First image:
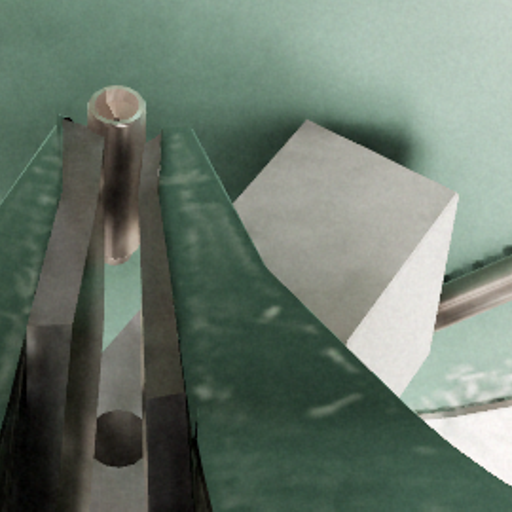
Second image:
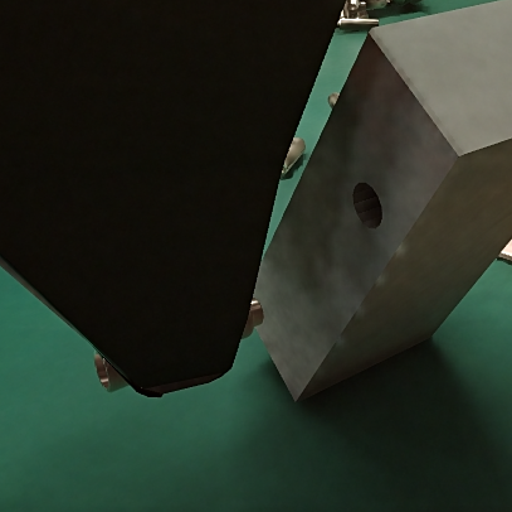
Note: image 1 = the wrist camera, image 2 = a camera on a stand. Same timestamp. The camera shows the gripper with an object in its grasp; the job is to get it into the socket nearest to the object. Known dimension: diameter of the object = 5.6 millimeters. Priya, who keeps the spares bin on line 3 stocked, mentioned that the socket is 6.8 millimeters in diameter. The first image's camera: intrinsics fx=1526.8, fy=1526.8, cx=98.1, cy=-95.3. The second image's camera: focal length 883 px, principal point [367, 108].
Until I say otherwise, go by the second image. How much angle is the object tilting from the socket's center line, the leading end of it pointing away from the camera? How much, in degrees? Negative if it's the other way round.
-1
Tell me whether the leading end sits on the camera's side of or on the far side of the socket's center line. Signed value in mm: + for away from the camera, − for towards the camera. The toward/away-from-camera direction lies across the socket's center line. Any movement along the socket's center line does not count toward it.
+4.5
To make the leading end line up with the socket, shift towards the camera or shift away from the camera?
Towards
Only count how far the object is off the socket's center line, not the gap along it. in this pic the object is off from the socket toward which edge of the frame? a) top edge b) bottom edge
b
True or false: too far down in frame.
True
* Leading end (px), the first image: [114, 252]
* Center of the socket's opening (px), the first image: [118, 438]
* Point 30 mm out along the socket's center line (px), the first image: [115, 249]
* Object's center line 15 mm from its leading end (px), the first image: [116, 149]
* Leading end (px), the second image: [258, 310]
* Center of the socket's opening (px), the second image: [367, 205]
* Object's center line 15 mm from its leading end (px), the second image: [149, 352]
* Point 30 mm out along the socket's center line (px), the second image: [169, 276]
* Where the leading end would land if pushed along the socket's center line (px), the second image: [371, 264]
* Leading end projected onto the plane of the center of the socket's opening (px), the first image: [115, 364]
